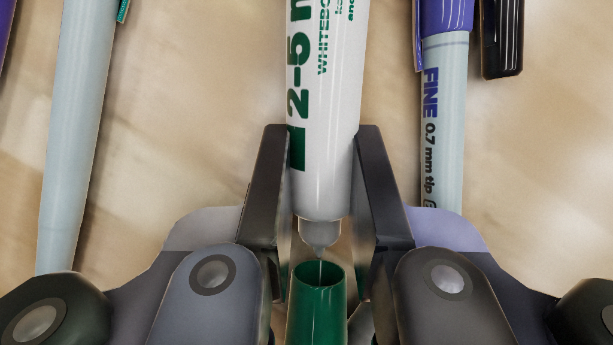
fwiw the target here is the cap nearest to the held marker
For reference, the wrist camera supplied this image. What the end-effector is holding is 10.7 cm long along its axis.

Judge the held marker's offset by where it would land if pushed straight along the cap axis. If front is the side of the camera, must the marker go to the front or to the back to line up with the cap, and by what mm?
To the front, 2.3 mm.

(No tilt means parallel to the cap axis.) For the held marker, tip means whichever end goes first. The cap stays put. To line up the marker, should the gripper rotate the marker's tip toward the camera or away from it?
Rotate the tip 8° toward the camera.

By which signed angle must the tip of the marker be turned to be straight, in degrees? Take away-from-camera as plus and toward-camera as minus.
-8°

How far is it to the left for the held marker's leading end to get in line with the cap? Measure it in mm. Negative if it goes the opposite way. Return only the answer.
-0.3

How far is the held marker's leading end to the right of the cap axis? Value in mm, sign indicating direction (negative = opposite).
-0.3

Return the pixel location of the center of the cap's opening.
(318, 272)

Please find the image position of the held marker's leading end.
(318, 256)

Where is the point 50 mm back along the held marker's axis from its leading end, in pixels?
(327, 72)

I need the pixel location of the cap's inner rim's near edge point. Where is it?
(318, 287)

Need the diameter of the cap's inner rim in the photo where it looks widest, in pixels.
50 px

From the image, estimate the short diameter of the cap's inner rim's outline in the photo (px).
26 px

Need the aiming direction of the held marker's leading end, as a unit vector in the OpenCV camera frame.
[-0.03, 0.94, 0.33]

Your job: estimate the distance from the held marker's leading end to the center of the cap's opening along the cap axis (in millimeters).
3.7 mm

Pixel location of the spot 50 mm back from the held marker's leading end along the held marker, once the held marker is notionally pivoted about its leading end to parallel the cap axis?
(328, 75)

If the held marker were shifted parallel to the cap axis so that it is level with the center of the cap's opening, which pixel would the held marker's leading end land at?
(318, 268)
